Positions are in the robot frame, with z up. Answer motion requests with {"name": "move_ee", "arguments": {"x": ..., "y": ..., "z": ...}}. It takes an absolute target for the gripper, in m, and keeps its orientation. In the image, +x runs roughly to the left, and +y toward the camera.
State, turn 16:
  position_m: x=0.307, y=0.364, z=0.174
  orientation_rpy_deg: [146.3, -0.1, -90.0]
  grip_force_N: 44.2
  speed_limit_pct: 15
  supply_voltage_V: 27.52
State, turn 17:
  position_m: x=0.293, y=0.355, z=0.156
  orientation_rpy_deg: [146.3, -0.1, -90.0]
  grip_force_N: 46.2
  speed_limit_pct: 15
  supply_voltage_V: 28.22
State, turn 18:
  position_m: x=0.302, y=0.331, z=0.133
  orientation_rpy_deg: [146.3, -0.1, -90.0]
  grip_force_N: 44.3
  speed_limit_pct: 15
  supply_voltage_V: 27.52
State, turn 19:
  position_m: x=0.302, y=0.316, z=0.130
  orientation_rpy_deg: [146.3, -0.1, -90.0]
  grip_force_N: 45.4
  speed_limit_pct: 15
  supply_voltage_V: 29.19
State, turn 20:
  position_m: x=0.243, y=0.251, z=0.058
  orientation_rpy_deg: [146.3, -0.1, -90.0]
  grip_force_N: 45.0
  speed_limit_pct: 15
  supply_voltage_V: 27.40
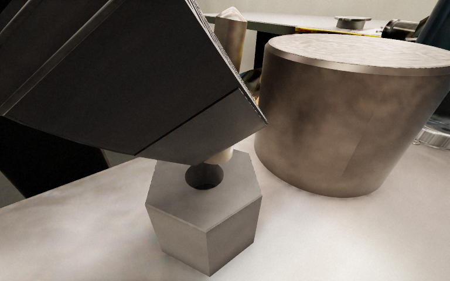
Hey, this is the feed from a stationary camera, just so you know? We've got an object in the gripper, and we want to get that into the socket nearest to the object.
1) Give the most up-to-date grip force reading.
45.0 N
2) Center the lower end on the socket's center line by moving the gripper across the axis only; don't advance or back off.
{"name": "move_ee", "arguments": {"x": 0.246, "y": 0.250, "z": 0.058}}
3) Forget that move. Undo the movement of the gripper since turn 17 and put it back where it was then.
{"name": "move_ee", "arguments": {"x": 0.293, "y": 0.355, "z": 0.156}}
